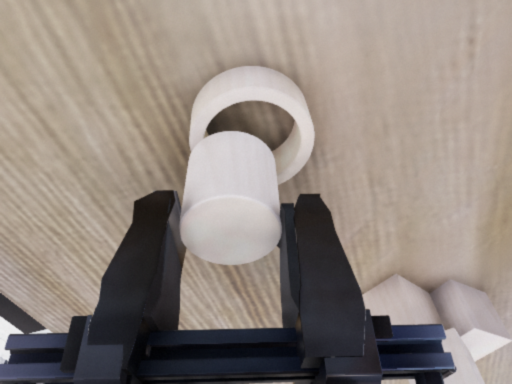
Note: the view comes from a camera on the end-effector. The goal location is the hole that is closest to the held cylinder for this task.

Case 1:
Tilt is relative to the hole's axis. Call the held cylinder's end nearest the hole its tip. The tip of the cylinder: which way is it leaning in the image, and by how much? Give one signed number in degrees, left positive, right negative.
-2.1°
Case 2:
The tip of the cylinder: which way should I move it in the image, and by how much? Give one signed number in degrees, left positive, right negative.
2.1°
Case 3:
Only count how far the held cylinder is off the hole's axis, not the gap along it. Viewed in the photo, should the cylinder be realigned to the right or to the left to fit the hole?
Right
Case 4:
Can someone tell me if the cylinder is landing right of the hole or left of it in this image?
It's landing left of it.
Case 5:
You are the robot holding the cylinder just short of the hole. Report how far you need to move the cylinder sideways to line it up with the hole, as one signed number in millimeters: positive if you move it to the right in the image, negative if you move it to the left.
+7.2 mm
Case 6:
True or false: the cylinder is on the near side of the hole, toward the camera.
False
